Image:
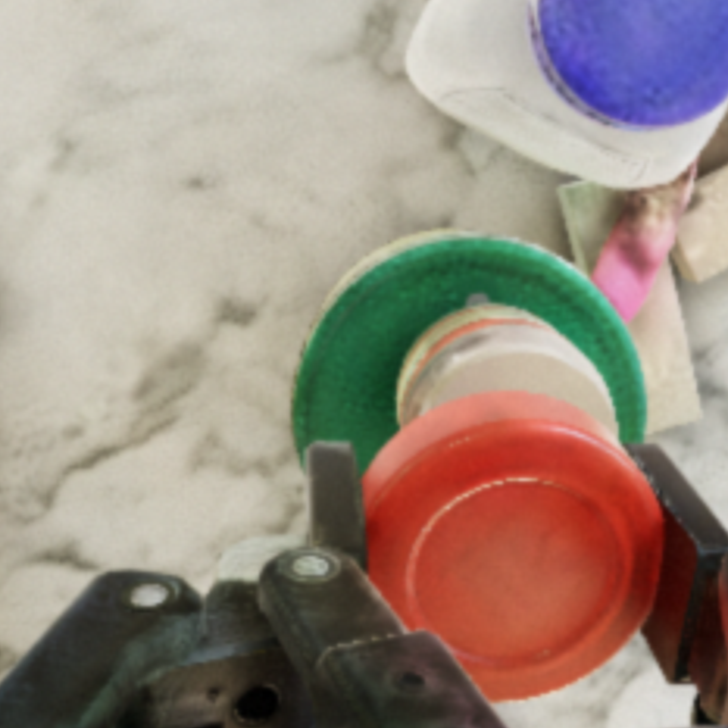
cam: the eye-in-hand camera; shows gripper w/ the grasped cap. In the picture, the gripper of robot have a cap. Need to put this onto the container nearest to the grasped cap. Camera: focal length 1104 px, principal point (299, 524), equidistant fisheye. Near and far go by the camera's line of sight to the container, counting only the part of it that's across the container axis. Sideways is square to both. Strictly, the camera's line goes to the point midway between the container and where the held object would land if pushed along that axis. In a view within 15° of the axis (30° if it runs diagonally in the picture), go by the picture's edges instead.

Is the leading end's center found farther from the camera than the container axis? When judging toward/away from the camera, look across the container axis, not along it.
no
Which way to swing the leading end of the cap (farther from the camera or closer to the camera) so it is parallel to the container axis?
farther
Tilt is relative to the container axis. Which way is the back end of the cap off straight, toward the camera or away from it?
Away from the camera, by 9°.
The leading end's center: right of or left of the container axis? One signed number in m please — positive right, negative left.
-0.0094
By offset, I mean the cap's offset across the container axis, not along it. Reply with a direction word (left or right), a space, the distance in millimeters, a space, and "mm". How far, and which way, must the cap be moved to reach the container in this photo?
right 9.4 mm
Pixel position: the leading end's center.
(498, 530)
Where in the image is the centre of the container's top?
(521, 452)
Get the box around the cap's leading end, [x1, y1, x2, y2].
[349, 390, 641, 655]
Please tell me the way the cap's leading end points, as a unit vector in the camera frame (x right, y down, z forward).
[-0.01, -0.45, 0.89]
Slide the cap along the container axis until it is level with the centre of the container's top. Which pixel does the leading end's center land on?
(461, 442)
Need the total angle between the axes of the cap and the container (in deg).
9
